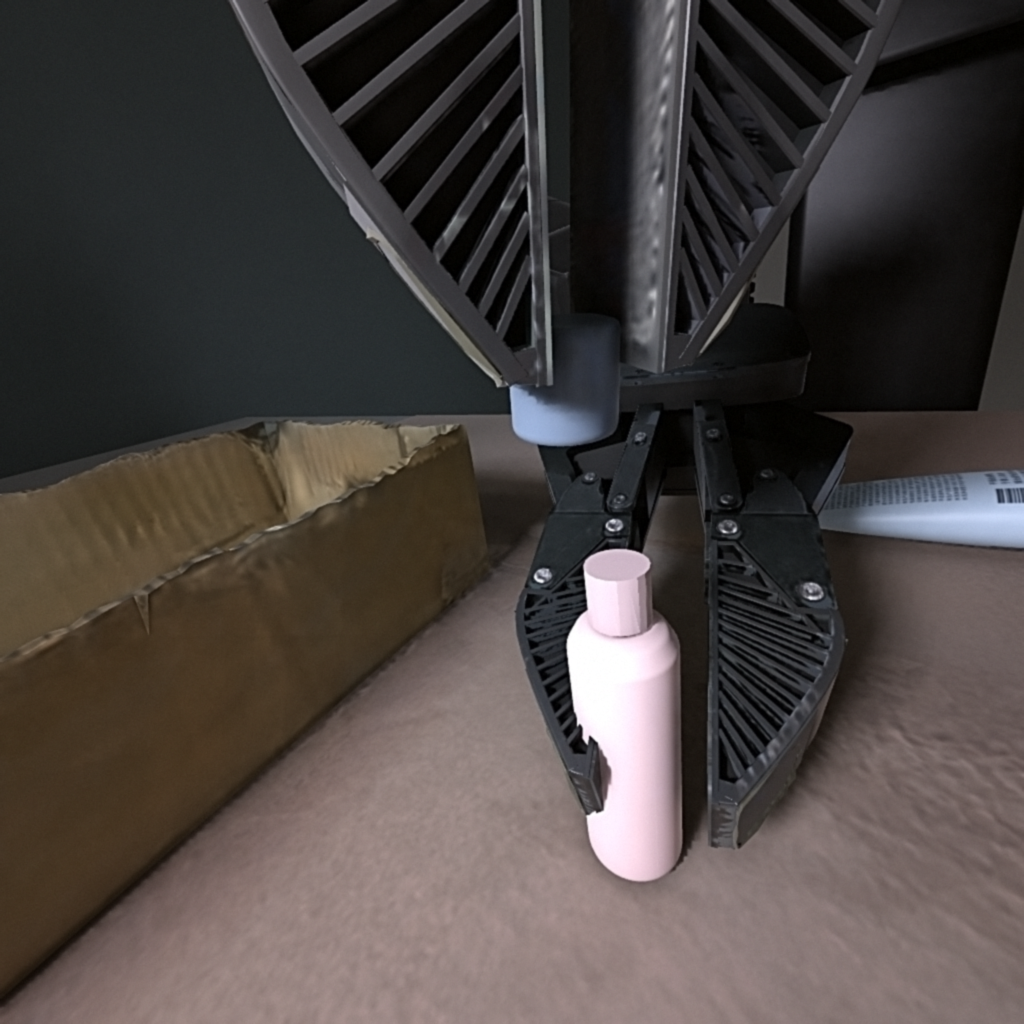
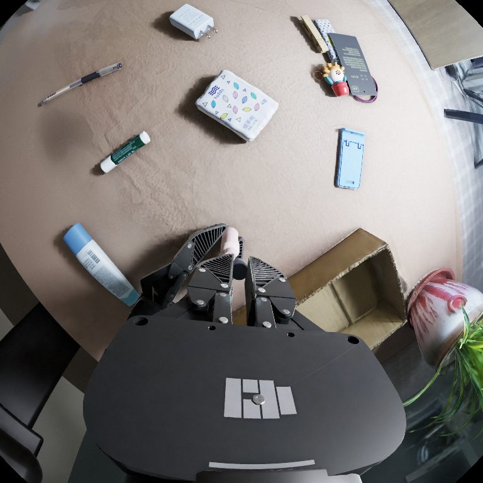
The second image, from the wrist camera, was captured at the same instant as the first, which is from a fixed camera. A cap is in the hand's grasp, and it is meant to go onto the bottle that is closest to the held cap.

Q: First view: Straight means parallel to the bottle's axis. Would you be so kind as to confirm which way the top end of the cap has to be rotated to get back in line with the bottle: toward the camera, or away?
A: Away

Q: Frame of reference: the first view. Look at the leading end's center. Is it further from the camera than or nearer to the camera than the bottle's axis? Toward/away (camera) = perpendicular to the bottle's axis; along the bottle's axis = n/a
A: nearer
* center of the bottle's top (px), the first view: (616, 564)
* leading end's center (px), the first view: (564, 429)
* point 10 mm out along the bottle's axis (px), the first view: (613, 511)
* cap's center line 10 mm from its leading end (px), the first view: (563, 359)
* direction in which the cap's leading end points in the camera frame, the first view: [0.07, 0.87, 0.48]
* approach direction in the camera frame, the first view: [0.14, 0.92, 0.37]
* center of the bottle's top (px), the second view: (229, 256)
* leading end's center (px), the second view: (239, 266)
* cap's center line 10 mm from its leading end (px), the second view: (239, 270)
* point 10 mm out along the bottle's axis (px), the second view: (229, 260)
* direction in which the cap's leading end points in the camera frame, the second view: [-0.02, -0.22, 0.98]
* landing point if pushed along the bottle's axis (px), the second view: (238, 254)
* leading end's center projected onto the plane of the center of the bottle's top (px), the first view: (579, 583)

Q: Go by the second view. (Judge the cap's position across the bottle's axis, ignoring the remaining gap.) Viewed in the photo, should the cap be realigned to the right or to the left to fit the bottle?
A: Left

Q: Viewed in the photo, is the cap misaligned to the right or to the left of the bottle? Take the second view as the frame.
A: Right

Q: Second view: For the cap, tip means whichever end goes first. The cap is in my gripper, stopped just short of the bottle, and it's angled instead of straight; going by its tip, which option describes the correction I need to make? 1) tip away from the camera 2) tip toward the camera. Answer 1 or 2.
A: 2
